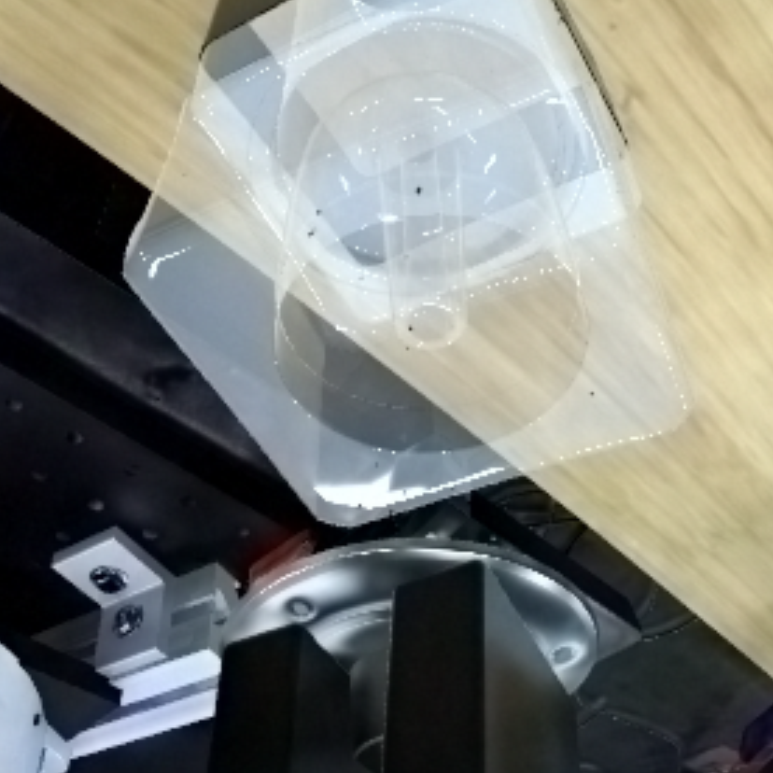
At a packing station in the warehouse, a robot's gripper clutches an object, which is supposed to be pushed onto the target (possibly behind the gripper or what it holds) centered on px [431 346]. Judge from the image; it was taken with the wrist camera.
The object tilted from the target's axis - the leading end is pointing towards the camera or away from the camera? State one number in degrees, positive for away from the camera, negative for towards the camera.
0
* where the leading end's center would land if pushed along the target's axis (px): (399,393)
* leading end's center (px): (409,654)
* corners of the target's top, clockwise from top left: (104,263), (588,69), (703,429), (328,540)
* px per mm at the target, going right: 10.2
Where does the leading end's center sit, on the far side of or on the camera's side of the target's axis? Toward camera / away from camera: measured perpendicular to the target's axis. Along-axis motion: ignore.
far side
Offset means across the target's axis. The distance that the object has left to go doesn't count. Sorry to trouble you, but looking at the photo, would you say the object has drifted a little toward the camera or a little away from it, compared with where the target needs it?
away
